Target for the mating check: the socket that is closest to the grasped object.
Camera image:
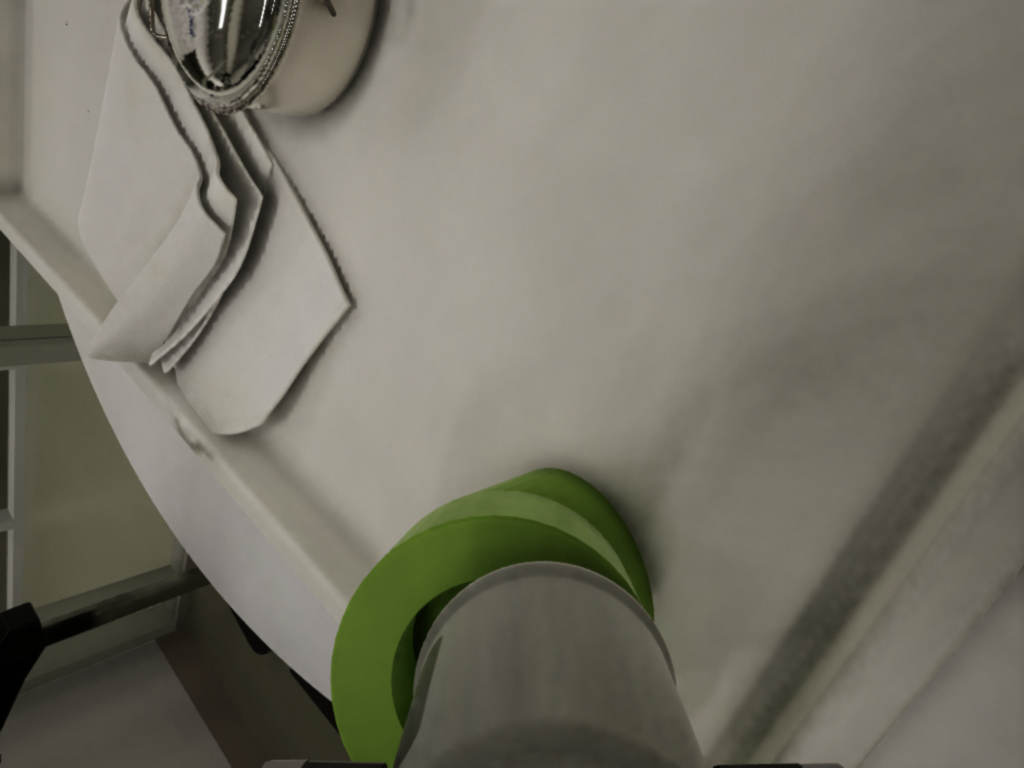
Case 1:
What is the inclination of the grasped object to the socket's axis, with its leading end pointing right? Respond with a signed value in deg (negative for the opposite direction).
-1
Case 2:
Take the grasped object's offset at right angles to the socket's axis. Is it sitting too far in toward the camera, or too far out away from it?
Too far in toward the camera
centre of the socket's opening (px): [494, 683]
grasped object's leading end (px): [544, 689]
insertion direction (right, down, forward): [0.04, 0.01, 1.00]
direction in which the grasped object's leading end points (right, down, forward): [0.03, 0.02, 1.00]
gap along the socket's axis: 29.5 mm
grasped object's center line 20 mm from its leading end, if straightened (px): [544, 753]
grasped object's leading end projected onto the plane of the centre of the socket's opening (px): [543, 628]
